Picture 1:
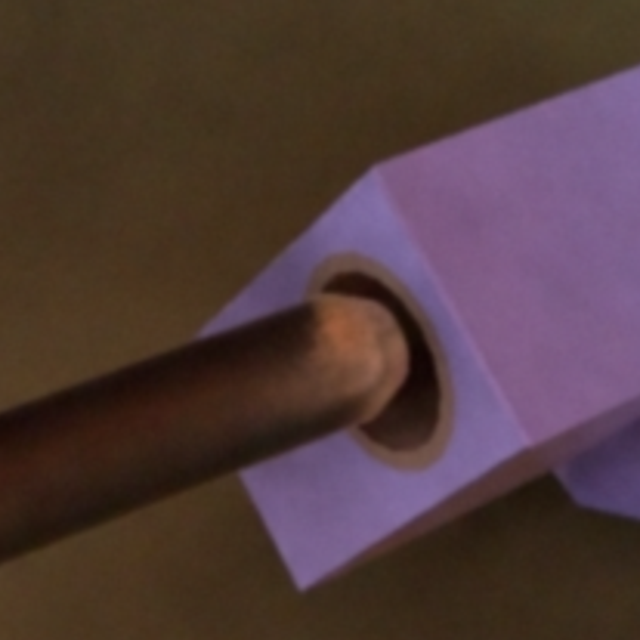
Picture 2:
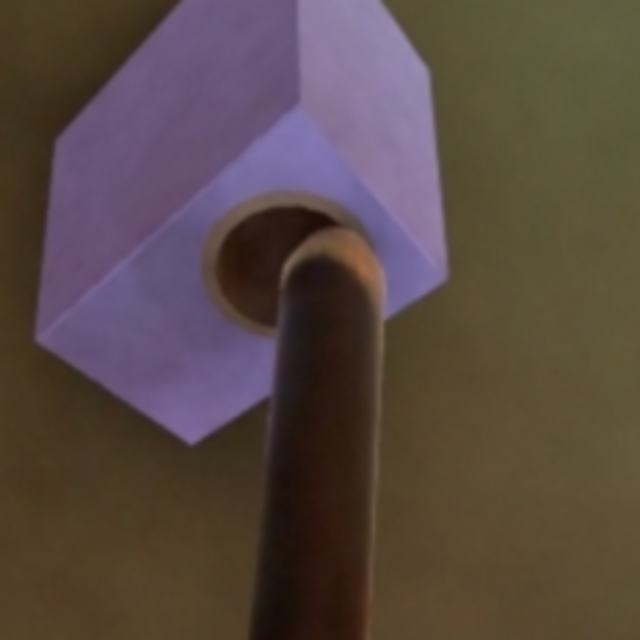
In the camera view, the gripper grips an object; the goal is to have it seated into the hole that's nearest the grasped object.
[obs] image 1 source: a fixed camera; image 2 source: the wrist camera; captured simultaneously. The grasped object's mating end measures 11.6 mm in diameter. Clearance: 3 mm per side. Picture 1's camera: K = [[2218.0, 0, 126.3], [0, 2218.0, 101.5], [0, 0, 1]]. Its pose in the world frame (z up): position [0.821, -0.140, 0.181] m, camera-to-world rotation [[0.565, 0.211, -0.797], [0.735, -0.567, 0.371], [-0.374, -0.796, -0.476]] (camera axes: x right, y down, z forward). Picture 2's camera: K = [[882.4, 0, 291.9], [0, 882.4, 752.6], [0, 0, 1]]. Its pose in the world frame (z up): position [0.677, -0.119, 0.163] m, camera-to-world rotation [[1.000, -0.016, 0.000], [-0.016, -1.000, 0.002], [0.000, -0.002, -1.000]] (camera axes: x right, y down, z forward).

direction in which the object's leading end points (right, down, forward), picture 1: [0.86, -0.26, 0.44]
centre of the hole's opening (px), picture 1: (375,362)
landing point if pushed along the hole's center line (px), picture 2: (334,235)
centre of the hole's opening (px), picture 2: (288,272)
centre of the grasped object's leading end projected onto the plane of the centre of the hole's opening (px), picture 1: (410,330)
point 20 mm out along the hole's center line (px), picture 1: (199,438)
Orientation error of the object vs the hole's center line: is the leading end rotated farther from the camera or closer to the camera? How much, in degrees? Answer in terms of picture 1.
closer, 4°
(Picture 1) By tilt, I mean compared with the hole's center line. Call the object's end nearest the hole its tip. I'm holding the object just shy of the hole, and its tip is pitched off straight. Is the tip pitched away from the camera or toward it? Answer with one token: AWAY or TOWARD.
TOWARD
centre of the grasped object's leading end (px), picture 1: (382,342)
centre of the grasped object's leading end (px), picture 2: (335,257)
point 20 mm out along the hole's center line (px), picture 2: (291,408)
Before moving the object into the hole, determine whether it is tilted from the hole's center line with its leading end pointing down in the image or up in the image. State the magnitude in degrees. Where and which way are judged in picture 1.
down, 2°
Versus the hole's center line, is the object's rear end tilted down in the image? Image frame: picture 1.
no
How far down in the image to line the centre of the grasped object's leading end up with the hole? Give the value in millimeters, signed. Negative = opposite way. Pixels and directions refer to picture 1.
1
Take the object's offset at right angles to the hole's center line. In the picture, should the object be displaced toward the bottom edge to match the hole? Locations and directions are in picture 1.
Yes
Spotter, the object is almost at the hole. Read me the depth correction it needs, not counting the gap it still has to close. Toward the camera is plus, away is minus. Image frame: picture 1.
-7 mm
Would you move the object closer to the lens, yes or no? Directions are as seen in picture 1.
No
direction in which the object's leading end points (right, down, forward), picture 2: [0.07, -0.94, 0.32]
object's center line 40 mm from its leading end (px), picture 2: (313,567)
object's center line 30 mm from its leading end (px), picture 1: (85,456)
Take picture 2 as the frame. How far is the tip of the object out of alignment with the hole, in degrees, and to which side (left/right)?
5 degrees, right
